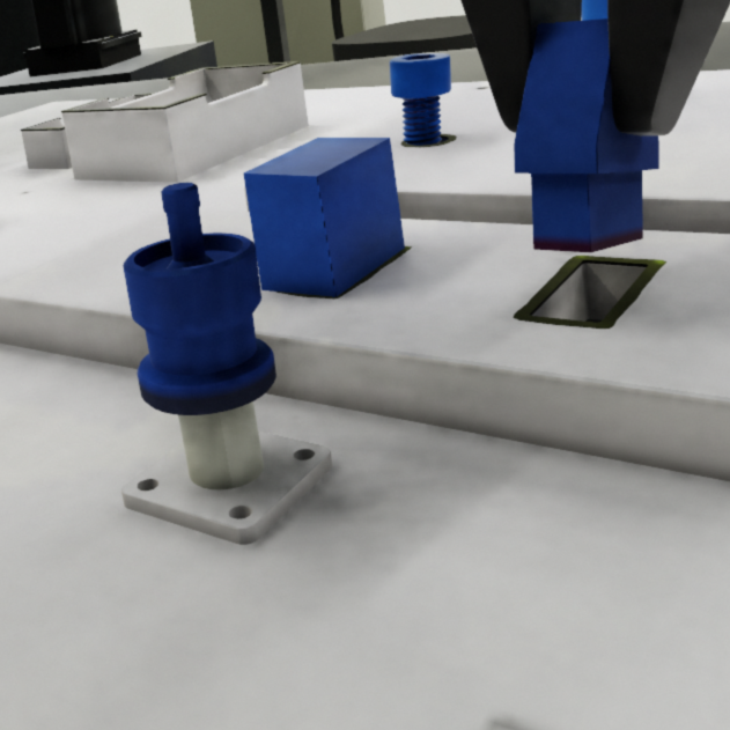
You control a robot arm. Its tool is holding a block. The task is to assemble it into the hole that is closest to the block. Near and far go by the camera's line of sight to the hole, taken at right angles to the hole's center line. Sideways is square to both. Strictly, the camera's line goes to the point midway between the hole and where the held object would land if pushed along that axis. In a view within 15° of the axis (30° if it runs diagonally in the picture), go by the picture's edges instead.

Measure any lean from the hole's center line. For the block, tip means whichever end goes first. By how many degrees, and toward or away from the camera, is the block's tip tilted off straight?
12.2 degrees, toward the camera.

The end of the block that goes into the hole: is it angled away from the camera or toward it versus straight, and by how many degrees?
Toward the camera, 12.2°

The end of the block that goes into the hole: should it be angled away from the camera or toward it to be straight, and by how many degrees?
Away from the camera, 12.2°

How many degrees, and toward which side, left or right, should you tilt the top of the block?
4.0 degrees, left

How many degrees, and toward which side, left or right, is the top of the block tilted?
4.0 degrees, right

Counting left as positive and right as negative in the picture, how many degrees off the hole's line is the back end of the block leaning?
-4.0°

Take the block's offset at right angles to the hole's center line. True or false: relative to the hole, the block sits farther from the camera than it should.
False

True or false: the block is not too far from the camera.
True
